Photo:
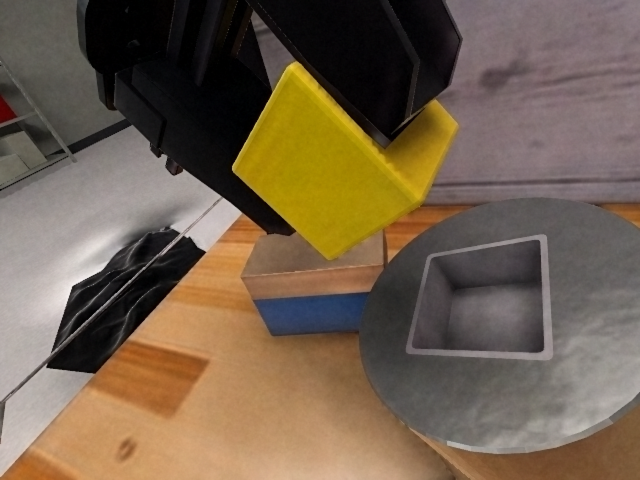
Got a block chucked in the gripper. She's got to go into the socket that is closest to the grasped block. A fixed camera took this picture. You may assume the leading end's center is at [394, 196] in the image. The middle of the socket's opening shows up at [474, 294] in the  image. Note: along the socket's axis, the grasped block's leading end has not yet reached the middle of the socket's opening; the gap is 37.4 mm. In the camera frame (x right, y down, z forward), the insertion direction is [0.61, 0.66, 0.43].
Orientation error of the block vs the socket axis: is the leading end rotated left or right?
Right
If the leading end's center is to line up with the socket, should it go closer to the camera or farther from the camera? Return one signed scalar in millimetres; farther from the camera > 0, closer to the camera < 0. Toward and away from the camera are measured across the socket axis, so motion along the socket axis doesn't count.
0.2
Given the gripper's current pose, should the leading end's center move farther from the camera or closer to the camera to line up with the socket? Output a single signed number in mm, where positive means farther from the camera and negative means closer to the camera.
0.2
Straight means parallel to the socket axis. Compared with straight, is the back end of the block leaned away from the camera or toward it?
Away from the camera
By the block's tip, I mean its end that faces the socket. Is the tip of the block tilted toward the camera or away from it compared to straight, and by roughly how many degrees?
Toward the camera, 15°
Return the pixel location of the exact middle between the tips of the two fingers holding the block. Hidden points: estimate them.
[359, 171]
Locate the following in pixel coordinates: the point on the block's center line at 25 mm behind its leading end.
[308, 110]
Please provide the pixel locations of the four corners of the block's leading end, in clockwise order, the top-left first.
[376, 191], [462, 125], [425, 205], [328, 263]
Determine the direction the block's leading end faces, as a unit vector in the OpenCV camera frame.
[0.72, 0.68, 0.15]
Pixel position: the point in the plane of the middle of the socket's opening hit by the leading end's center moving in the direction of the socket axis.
[467, 298]
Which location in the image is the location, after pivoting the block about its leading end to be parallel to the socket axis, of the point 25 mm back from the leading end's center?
[322, 96]
